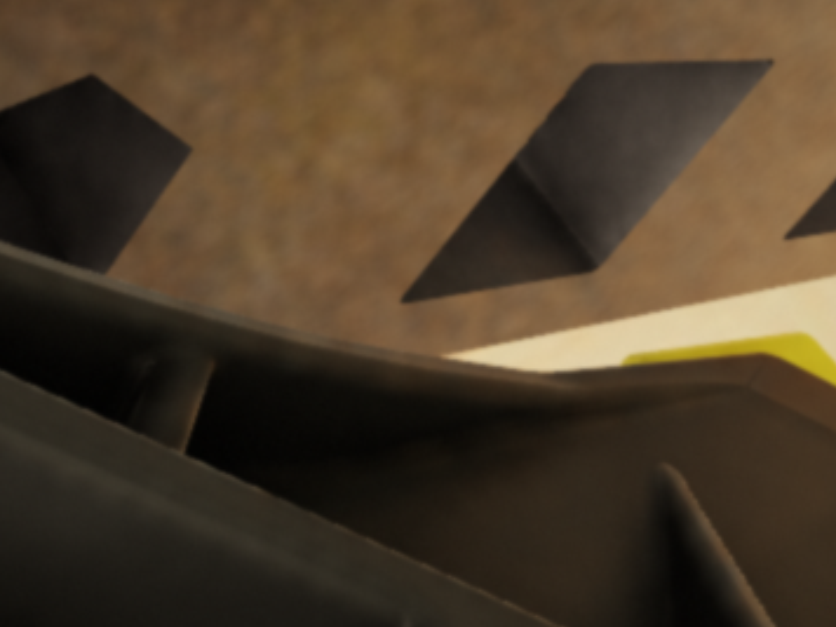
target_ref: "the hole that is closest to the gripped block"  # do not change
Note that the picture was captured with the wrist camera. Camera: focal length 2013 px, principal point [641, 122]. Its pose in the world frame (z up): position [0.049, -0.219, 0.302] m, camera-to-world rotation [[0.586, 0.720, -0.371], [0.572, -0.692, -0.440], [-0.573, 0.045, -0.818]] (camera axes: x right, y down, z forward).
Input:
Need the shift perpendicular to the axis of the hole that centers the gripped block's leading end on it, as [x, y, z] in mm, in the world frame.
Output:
[0.0, 3.5, -18.5]
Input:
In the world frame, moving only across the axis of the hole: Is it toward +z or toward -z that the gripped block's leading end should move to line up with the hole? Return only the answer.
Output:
-z
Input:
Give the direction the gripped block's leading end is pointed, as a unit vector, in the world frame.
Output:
[-0.99, -0.09, -0.11]
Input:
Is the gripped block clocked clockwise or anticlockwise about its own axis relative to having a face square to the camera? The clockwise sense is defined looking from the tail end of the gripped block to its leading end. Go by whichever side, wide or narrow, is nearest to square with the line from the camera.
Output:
Anticlockwise
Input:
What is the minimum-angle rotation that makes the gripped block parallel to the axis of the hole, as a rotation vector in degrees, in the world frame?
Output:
[0, 6, -5]
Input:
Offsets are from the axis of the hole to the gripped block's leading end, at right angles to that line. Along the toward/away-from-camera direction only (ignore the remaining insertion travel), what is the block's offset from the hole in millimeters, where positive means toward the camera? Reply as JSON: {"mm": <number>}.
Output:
{"mm": 13.7}
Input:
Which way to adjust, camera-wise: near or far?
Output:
Far.
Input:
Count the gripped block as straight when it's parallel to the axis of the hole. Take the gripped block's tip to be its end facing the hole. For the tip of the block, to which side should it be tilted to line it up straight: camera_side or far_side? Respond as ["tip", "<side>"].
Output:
["tip", "camera_side"]
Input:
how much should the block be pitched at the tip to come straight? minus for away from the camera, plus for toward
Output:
+7.8°
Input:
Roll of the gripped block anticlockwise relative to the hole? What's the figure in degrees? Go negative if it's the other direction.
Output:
0.4
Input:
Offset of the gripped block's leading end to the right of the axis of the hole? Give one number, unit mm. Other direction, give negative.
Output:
-12.9
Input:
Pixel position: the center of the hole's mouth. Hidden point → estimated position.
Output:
[593, 178]
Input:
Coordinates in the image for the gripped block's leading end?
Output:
[635, 444]
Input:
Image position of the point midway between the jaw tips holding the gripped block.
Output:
[710, 509]
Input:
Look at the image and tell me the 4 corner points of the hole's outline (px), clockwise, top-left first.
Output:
[588, 63], [778, 59], [596, 271], [395, 305]
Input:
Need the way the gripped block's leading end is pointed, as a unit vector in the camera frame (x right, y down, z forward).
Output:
[-0.57, -0.66, 0.49]
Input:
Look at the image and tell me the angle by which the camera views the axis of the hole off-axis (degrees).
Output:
68.5
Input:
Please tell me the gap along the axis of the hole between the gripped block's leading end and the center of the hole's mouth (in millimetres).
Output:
29.2
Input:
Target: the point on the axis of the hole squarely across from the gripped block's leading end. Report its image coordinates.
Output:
[761, 389]
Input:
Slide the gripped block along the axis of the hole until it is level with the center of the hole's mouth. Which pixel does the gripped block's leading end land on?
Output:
[462, 215]
